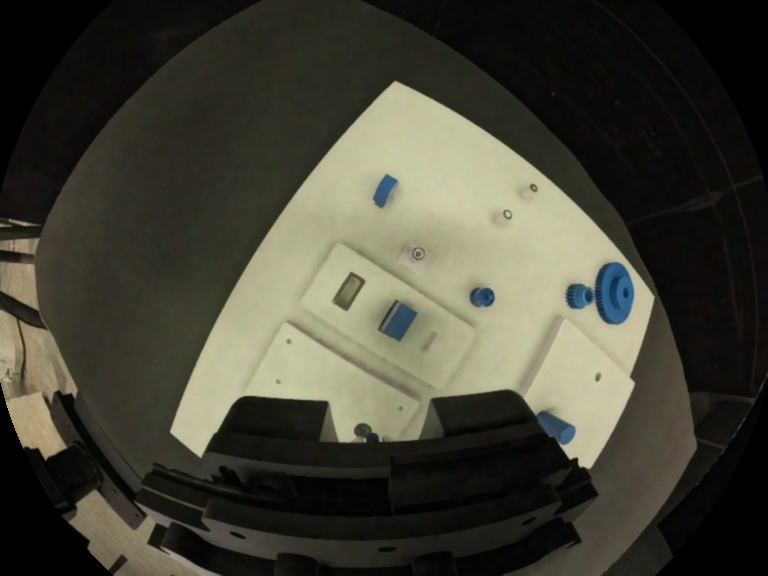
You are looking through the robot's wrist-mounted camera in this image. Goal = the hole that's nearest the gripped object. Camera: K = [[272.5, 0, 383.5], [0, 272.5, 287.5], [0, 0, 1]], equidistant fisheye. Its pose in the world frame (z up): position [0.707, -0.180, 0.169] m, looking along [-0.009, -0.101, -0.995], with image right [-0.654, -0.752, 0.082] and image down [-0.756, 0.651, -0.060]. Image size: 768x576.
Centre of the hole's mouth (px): [362, 431]
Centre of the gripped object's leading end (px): [372, 437]
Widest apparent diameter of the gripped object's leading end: 13 px
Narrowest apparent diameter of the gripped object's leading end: 11 px
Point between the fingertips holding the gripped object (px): [372, 441]
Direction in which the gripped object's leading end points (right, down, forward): [-0.07, 0.08, 0.99]
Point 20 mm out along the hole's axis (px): [363, 444]
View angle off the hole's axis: 26.7°
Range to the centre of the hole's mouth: 20.2 cm
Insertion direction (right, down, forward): [-0.08, 0.06, 0.99]
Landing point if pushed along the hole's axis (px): [371, 426]
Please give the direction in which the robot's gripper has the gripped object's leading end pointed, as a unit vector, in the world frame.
[-0.03, 0.00, -1.00]
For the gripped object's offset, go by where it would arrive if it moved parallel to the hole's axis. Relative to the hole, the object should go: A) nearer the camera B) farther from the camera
B
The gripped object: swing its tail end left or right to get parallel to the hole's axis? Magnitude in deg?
Can't tell exactly from this view: probably between 22.0° left and 7.0° right. A closer look or another angle would help.
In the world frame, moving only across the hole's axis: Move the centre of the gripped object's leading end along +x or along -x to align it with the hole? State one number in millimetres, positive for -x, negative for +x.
-1
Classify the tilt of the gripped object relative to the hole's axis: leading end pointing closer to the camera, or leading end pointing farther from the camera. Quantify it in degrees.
Can't tell exactly from this view: probably between 9.0° closer and 25.0° farther. I'd look again from closer, or from another side.
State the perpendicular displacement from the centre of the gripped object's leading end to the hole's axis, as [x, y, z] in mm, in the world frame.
[1.2, 7.0, 0.0]
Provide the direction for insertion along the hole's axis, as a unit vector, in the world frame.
[0.00, 0.00, -1.00]
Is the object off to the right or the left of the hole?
It's off to the right.
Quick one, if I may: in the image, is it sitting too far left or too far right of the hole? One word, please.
right
